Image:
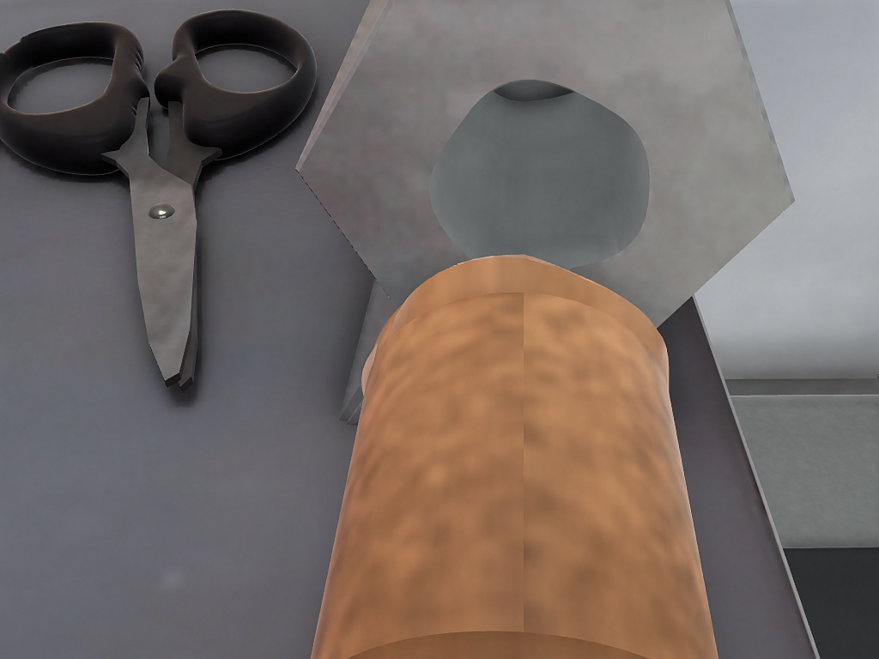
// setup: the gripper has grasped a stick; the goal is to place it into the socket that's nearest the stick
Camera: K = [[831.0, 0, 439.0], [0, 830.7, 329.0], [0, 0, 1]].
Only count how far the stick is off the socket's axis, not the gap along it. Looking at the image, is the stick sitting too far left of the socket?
Yes
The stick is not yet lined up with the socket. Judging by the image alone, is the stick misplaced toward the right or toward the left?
Toward the left
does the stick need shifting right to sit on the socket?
yes
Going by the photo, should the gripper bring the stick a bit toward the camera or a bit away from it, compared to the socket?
A bit away from the camera, 4.3 mm.
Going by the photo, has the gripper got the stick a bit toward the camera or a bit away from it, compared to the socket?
A bit toward the camera, 4.3 mm.
